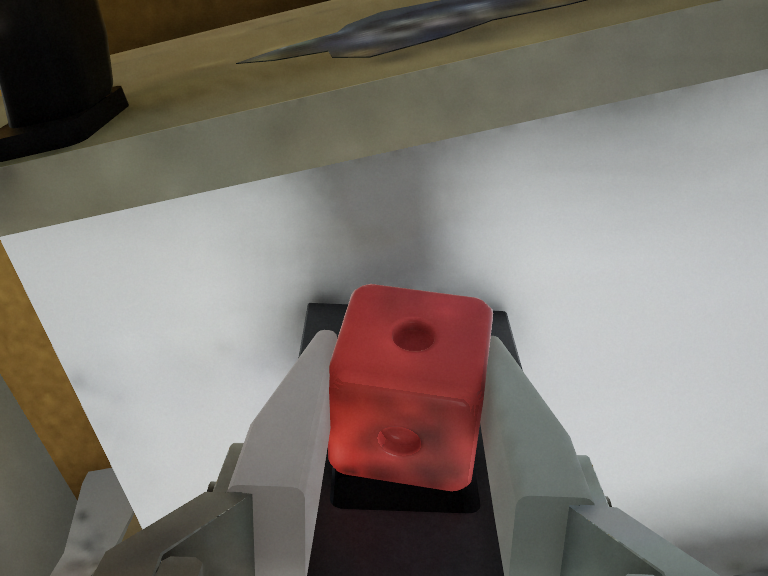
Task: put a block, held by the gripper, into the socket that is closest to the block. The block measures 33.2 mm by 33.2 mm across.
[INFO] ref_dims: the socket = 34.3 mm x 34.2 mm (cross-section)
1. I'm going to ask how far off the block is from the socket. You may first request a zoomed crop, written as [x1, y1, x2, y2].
[270, 186, 660, 576]
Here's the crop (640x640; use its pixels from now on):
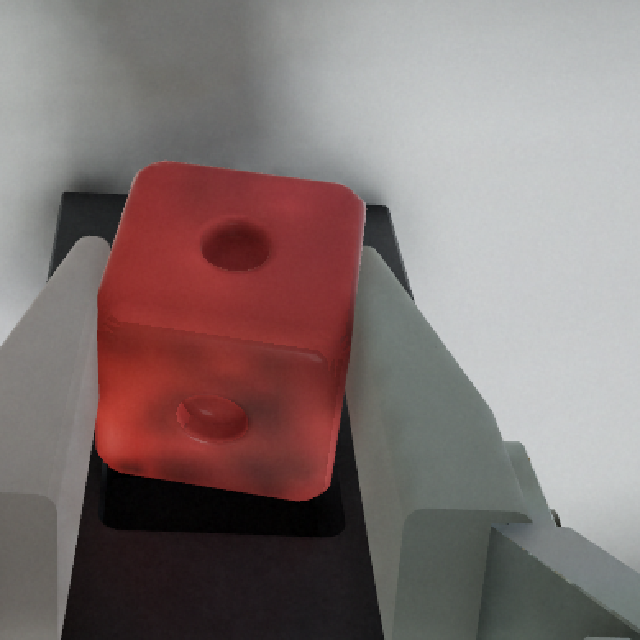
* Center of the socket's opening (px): (219, 452)
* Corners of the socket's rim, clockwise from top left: (109, 378), (324, 386), (347, 538), (96, 529)
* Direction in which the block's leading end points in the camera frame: [-0.02, 0.75, 0.66]
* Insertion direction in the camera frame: [-0.05, 0.89, 0.46]
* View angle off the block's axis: 39.1°
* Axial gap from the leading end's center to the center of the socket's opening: 5.5 mm
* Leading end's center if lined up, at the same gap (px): (221, 422)
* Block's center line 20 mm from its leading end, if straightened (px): (235, 289)
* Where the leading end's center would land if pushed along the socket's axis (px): (224, 433)

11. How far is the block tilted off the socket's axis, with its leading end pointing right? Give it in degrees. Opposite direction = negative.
+0.7

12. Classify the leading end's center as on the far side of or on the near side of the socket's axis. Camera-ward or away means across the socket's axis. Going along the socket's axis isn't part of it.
Far side

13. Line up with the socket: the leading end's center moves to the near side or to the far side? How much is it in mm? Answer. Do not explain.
4.5 mm to the near side

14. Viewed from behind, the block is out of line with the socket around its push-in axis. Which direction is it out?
Clockwise

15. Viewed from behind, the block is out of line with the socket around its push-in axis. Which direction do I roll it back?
Counterclockwise

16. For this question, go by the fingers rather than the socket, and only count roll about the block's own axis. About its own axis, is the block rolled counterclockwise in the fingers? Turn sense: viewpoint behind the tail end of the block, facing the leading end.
No

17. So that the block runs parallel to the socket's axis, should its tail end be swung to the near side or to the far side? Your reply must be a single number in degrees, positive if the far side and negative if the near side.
+13.9

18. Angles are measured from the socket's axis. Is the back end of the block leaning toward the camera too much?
Yes
